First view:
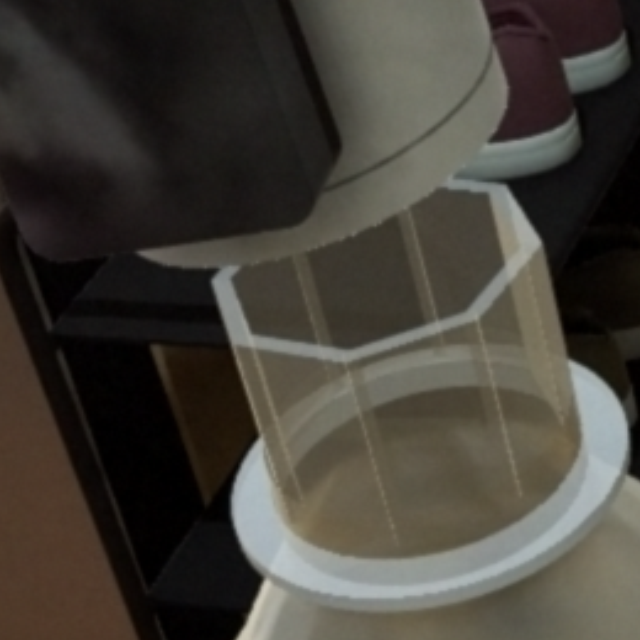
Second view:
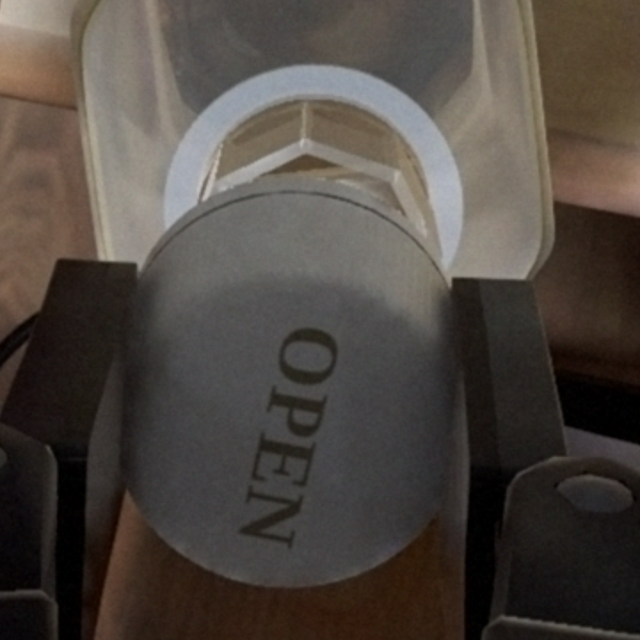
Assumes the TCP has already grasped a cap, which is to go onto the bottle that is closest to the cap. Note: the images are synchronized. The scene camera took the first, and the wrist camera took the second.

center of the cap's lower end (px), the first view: (310, 151)
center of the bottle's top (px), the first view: (373, 261)
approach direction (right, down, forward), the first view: [0.22, 0.81, 0.55]
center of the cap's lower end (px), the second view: (292, 329)
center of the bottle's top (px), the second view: (311, 266)
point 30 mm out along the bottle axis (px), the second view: (309, 379)
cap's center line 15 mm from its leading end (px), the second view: (289, 405)
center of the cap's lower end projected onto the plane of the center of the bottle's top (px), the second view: (294, 297)
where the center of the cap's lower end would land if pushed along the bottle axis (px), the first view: (338, 251)

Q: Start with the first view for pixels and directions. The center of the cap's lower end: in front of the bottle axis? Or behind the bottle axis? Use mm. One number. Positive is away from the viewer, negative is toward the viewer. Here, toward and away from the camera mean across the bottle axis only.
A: 2.7

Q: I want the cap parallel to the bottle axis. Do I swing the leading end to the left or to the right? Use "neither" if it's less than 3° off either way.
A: left

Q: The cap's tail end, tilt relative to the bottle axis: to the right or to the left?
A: left

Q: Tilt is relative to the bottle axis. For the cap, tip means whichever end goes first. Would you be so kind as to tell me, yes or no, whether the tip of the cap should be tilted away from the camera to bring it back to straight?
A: Yes

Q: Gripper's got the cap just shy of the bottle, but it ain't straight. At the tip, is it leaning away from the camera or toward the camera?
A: Toward

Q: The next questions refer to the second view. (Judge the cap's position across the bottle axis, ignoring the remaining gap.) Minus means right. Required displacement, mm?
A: -1.6 mm

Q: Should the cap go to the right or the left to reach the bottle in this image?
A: The right
